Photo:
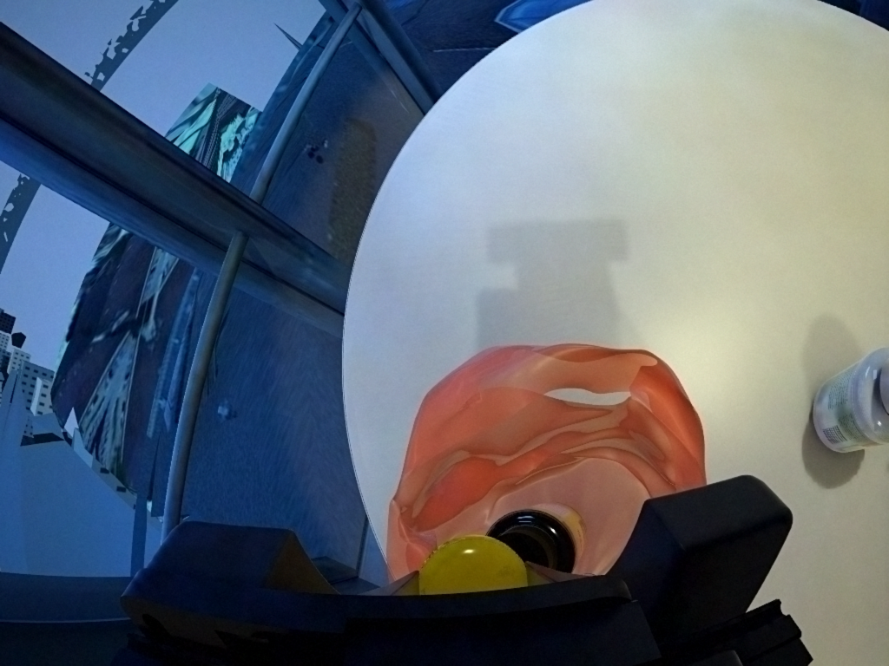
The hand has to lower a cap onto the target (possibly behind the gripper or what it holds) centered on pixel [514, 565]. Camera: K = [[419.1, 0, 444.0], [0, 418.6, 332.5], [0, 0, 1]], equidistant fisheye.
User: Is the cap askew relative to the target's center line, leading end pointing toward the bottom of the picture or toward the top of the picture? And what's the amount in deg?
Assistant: down, 1°
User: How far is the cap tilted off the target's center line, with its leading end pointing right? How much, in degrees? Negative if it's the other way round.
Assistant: -21
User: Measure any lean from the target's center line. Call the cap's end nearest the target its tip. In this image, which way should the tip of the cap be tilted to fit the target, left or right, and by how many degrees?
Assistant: Right, 21 degrees
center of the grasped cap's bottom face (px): (473, 584)
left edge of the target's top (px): (481, 564)
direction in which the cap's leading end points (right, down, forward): [0.05, 0.37, 0.93]
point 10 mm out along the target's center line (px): (508, 569)
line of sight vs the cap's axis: 12°
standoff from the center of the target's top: 37.7 mm
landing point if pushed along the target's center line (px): (501, 566)
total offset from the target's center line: 6.4 mm
